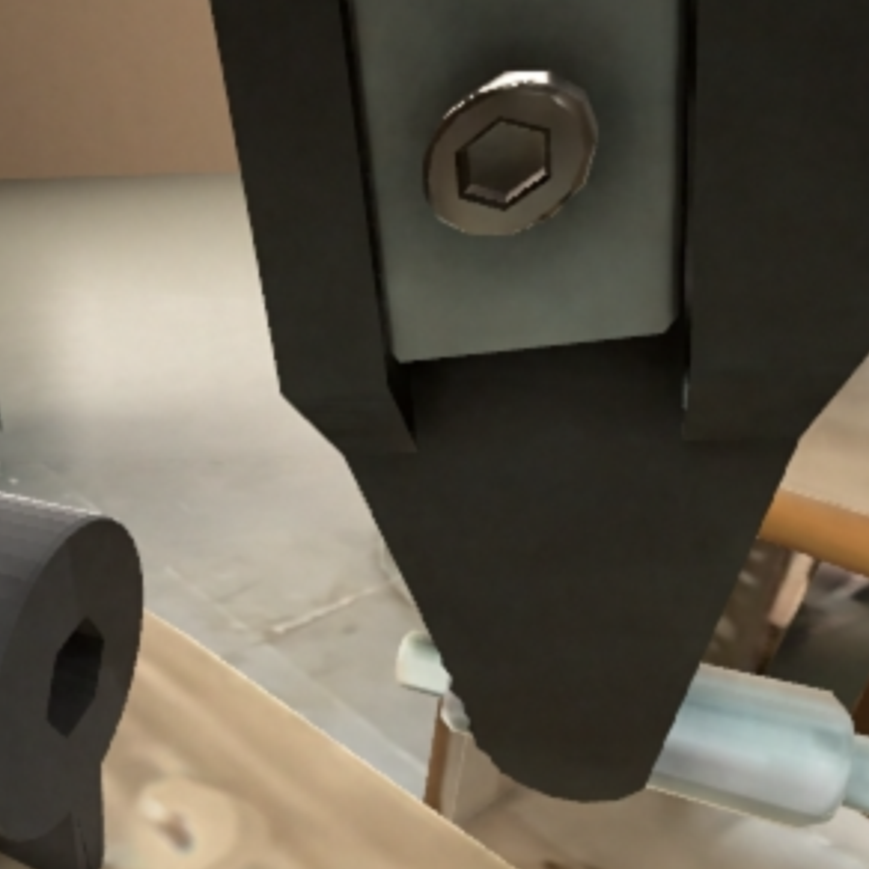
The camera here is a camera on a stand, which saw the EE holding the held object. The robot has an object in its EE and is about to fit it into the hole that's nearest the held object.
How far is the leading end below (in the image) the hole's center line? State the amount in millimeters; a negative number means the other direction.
-9.2
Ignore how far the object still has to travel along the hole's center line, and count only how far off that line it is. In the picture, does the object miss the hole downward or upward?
It misses upward in the picture.
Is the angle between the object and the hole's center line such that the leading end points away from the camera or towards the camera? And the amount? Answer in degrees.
Away, 1°
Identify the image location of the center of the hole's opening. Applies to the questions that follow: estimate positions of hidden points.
(76, 677)
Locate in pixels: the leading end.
(398, 656)
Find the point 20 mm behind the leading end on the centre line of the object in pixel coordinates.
(752, 744)
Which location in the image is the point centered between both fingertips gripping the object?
(562, 769)
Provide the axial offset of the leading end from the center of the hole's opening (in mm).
25.4 mm
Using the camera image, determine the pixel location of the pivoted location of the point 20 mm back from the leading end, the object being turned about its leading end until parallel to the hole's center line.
(750, 746)
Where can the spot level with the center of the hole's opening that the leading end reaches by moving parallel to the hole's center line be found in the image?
(96, 579)
